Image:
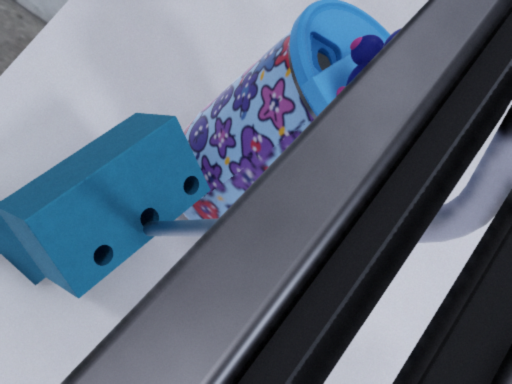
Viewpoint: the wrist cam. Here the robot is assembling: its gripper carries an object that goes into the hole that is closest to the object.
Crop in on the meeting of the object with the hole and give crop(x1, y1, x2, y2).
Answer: crop(100, 190, 200, 290)
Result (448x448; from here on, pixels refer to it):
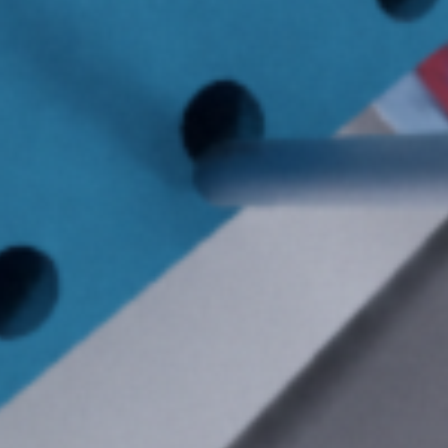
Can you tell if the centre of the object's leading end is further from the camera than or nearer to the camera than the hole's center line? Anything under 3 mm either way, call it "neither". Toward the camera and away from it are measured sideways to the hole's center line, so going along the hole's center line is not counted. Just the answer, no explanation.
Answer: neither
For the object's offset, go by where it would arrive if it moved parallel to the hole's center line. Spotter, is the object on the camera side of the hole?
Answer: Yes
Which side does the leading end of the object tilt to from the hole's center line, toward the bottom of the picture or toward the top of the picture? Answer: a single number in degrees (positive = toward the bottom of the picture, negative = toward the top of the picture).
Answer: +8.0
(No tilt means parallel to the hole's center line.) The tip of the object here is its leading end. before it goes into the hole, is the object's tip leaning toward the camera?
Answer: no
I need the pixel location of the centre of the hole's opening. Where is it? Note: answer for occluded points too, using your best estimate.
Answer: [223, 127]
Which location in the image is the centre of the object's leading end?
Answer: [223, 174]
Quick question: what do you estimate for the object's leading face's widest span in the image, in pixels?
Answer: 65
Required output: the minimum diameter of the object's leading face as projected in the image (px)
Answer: 63
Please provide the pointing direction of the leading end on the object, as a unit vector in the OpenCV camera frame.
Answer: [-0.48, 0.09, 0.88]
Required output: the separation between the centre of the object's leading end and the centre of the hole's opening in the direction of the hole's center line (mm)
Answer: 5.1
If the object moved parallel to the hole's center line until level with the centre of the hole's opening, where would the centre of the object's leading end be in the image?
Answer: [194, 163]
